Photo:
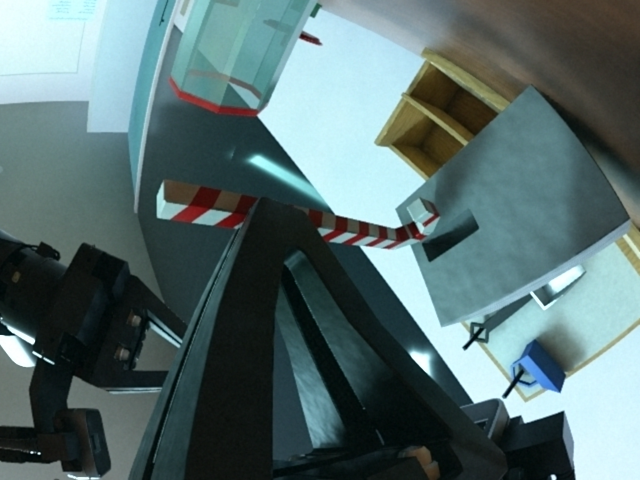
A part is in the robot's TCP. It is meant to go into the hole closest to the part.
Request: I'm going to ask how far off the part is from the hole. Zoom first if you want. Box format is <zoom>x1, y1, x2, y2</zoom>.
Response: <zoom>160, 90, 510, 440</zoom>
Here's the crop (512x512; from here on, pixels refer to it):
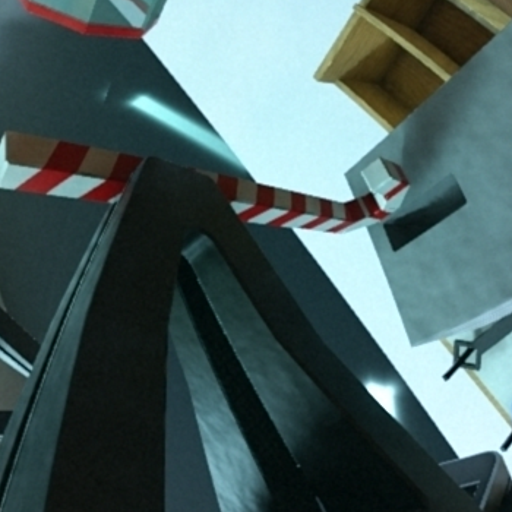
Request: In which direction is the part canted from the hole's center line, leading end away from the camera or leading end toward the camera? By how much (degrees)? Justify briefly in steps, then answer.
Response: If it were straight, the part would be seen about 38° from end-on
It's seen about 29° from end-on
Its rear end leans 38 - 29 = 9° toward the camera, so its leading end points away from the camera
Answer: Away, 9°
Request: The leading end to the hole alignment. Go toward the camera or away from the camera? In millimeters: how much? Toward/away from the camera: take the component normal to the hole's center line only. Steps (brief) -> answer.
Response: Leading end at (384, 204), hole at (422, 214)
Gap along the axis ≈ 5.7 mm
Pushed straight in, it lands at (396, 206)
Its miss has a component of 26.5 px away from the camera
Scale that way ≈ 2.85 px/mm
Offset = 26.5 / 2.85 = 9.3 mm
Answer: Toward, 9.3 mm
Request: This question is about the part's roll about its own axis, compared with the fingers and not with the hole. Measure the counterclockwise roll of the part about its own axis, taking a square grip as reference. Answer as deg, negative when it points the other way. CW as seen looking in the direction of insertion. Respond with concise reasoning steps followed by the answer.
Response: Across its leading end, its midline runs from (370, 215) to (399, 194)
Square in the fingers, that would run from (370, 214) to (399, 194)
So it's rolled about 2° counterclockwise
Answer: 2
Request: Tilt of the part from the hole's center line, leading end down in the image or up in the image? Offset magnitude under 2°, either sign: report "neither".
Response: Down
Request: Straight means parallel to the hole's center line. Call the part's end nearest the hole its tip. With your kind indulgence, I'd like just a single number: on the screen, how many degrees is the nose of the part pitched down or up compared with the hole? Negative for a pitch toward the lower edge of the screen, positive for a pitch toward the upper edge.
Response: -4°
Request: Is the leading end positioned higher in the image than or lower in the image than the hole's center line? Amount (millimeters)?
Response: Higher, 1.3 mm
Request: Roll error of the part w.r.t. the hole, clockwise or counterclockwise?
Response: Counterclockwise
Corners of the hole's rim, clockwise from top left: (381, 224), (452, 171), (468, 202), (393, 253)
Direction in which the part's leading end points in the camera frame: [0.73, 0.10, 0.67]
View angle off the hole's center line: 33°
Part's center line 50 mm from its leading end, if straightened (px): (236, 187)
